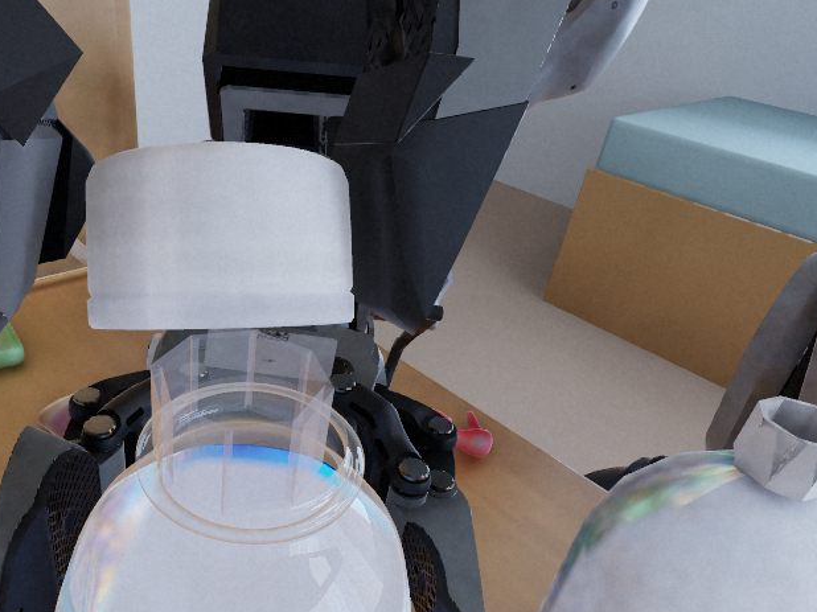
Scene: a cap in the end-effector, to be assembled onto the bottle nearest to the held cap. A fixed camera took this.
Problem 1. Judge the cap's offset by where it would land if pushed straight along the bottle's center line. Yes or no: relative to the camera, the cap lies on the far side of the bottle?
No
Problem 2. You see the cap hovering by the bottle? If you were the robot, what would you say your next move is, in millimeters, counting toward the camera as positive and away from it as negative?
-6 mm
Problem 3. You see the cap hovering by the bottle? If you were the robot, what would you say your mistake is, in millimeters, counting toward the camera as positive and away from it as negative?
+6 mm
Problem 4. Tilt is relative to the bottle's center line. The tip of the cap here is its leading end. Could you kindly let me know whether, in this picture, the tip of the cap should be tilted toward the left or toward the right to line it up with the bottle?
The tip should be tilted toward the left.
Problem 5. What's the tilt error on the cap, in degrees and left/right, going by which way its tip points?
5° right
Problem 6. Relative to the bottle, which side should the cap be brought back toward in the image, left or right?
Right
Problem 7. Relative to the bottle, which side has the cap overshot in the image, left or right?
Left
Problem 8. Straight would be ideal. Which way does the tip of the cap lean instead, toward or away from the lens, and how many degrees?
Toward the lens, 29°
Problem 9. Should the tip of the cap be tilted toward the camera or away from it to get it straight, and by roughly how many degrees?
Away from the camera, 29°
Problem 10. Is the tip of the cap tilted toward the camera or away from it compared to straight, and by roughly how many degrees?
Toward the camera, 29°
